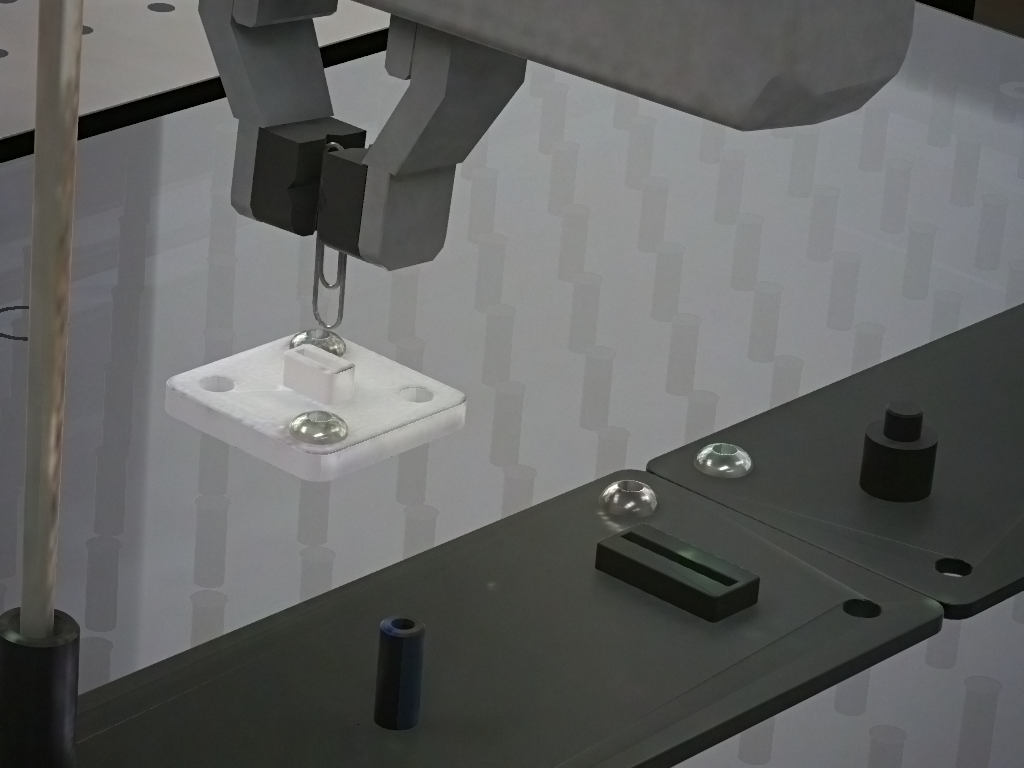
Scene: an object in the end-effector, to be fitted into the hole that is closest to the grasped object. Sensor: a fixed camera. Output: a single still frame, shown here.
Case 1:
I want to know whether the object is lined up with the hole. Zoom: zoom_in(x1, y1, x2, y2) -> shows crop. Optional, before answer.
zoom_in(250, 190, 450, 390)
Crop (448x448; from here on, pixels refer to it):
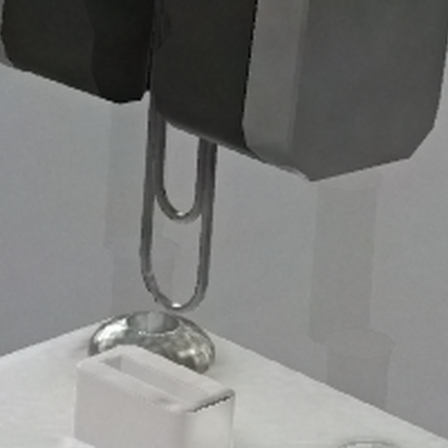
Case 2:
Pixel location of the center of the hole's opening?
(155, 377)
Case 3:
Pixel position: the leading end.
(171, 313)
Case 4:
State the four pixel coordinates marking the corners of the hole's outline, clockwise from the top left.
(101, 361), (121, 354), (209, 394), (189, 401)
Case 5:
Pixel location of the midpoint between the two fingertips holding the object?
(188, 121)
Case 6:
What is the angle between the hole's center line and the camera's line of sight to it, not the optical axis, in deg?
66 deg
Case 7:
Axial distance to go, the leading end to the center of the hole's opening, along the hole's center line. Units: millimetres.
5.6 mm
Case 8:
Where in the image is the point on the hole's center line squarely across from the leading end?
(159, 313)
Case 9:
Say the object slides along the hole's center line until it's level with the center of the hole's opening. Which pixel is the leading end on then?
(167, 377)
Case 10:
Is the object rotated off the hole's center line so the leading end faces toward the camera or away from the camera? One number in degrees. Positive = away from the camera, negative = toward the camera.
-2
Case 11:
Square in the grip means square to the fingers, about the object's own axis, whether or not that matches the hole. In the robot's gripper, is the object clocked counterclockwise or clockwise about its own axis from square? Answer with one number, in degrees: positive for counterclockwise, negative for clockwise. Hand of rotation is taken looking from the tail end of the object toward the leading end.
-6
